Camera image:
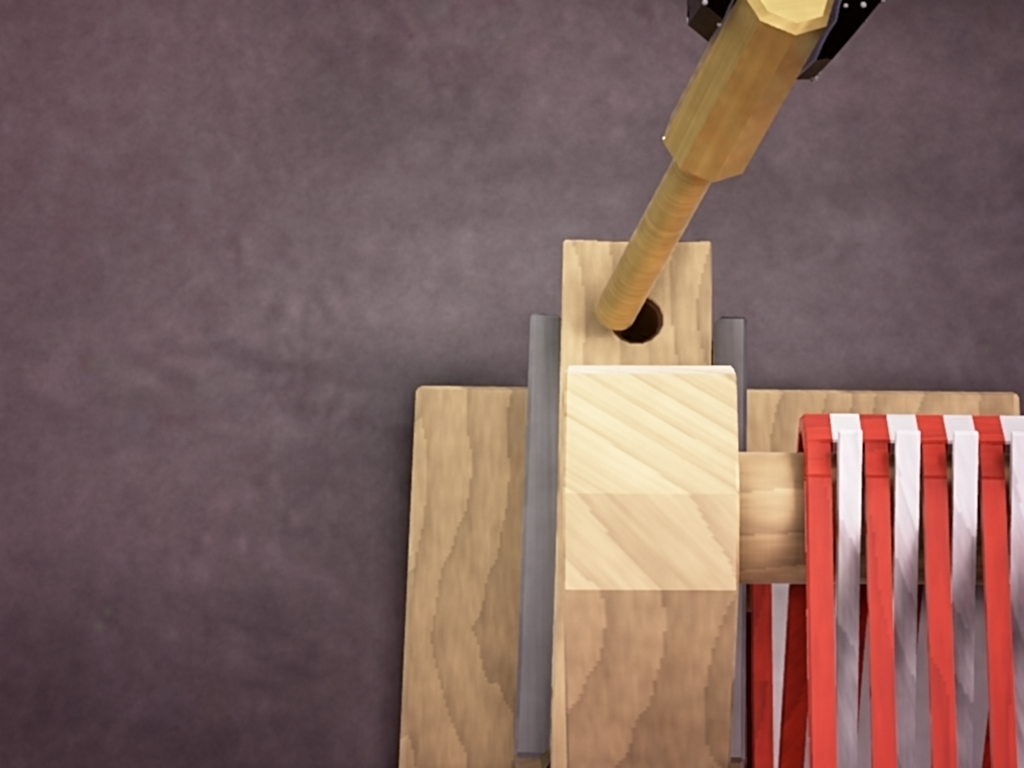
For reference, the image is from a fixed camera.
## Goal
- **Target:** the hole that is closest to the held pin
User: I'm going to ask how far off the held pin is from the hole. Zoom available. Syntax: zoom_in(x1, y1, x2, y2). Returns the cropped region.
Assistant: zoom_in(500, 200, 700, 400)
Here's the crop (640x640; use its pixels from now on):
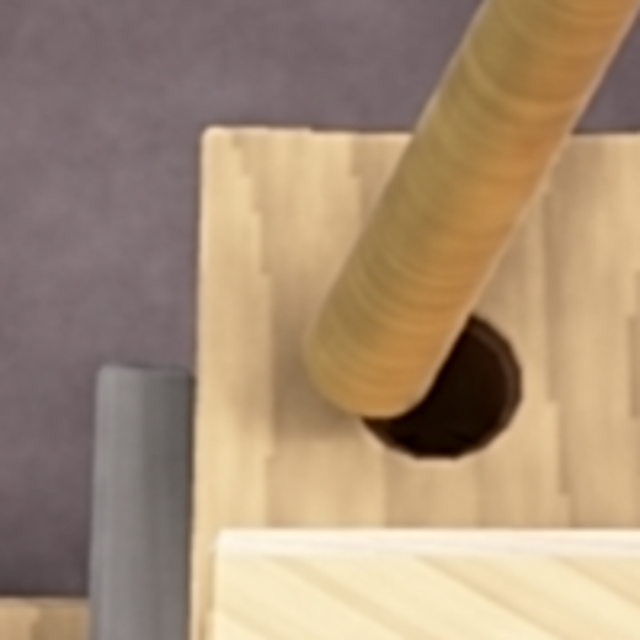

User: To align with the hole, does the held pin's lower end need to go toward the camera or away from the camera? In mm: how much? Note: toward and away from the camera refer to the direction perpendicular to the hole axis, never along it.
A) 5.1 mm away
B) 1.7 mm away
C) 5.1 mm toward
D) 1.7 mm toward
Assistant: B

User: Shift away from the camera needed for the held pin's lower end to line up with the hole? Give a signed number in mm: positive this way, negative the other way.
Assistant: 1.7

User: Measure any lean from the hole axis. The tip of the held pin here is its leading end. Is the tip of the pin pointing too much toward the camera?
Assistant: Yes

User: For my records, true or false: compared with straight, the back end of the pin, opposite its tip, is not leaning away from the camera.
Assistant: False

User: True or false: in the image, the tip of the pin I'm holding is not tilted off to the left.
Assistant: False

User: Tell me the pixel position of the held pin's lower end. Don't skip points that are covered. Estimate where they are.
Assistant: [357, 377]

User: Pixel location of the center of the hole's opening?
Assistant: [436, 382]

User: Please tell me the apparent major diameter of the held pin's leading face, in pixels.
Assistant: 133 px

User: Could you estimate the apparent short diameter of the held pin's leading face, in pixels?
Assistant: 105 px

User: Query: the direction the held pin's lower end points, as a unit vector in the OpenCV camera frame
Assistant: [-0.27, 0.52, 0.81]

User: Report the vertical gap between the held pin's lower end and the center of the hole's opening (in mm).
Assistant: 4.1 mm

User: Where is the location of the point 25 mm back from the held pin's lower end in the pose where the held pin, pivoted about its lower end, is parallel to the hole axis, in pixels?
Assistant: [353, 120]

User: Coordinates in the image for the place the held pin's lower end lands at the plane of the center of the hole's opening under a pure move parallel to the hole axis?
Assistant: [358, 417]

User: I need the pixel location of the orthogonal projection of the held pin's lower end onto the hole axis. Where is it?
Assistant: [436, 342]
